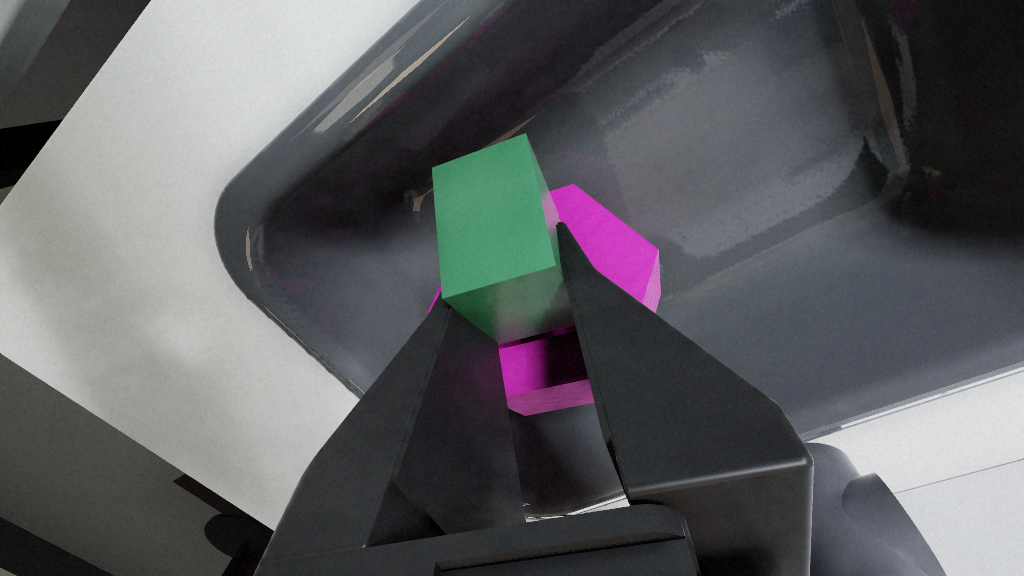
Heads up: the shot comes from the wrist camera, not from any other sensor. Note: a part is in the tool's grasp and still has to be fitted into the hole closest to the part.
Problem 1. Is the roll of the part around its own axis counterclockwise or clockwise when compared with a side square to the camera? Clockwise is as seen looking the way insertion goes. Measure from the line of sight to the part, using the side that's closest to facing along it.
clockwise
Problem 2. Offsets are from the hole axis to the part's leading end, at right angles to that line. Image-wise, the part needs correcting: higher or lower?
Higher
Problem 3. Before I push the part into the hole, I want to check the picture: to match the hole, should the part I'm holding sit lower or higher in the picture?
higher
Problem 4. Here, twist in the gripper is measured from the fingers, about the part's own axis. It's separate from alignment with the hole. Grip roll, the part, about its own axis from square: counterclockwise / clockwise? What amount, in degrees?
clockwise, 0.2°
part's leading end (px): (529, 275)
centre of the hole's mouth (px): (534, 282)
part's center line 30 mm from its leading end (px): (495, 224)
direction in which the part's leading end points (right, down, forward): [0.32, 0.40, 0.86]
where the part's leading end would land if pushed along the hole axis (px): (536, 286)
